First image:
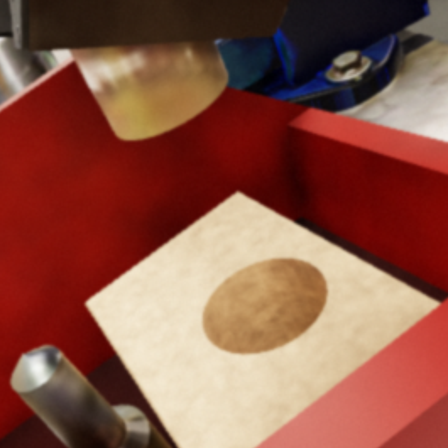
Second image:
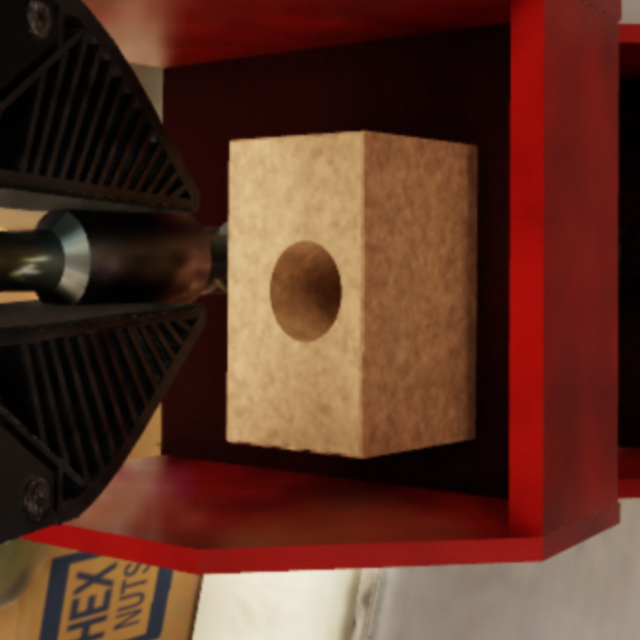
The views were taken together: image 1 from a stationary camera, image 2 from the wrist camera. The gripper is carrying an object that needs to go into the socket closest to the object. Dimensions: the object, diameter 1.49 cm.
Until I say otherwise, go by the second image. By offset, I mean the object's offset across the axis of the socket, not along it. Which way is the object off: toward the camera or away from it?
Toward the camera, 2.7 mm.

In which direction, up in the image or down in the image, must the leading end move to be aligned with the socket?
Down

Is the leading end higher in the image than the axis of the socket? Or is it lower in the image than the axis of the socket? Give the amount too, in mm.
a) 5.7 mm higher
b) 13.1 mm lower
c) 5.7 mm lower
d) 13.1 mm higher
a
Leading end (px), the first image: (169, 102)
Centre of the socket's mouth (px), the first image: (261, 303)
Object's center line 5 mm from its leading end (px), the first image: (151, 63)
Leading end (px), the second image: (179, 258)
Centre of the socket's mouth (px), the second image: (304, 291)
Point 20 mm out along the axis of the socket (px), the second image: (216, 293)
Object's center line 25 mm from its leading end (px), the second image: (37, 260)
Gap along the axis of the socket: 29.7 mm
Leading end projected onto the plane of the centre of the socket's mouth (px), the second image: (315, 260)
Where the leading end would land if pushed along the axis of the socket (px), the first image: (254, 276)

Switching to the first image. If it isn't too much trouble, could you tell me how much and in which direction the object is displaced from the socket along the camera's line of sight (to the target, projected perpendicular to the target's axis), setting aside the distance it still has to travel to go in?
6.2 mm away from the camera

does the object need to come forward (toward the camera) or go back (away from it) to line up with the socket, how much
forward, 6.2 mm
